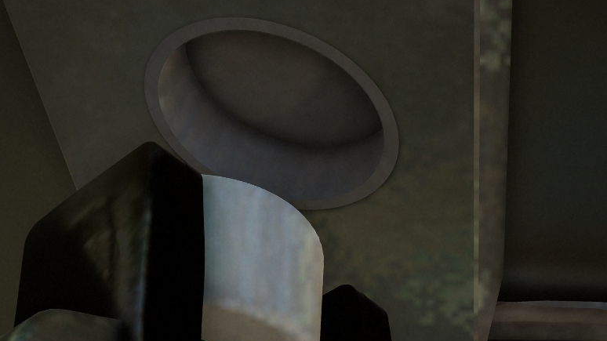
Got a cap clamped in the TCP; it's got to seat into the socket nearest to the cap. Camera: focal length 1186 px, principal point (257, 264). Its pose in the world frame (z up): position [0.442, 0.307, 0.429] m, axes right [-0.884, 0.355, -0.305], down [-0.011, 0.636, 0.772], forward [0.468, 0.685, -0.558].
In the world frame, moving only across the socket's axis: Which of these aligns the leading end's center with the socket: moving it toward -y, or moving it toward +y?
-y
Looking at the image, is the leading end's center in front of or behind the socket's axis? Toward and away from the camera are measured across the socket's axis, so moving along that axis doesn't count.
behind
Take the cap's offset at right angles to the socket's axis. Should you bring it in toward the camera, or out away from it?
In toward the camera
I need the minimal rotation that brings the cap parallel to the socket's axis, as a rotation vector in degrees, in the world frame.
[6, 13, 0]
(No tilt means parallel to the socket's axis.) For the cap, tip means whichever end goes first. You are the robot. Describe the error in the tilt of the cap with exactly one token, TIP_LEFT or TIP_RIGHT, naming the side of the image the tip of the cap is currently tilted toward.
TIP_LEFT
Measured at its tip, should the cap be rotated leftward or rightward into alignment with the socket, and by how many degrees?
Rightward, 13.7°
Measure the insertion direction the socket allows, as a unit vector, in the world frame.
[0.00, 0.00, -1.00]
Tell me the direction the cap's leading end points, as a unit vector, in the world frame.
[0.23, -0.10, -0.97]
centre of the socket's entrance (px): (268, 121)
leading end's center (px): (202, 247)
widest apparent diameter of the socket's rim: 237 px
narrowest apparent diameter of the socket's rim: 155 px
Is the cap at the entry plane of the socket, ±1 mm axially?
no
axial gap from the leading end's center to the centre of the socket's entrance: 20.4 mm
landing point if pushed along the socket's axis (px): (253, 129)
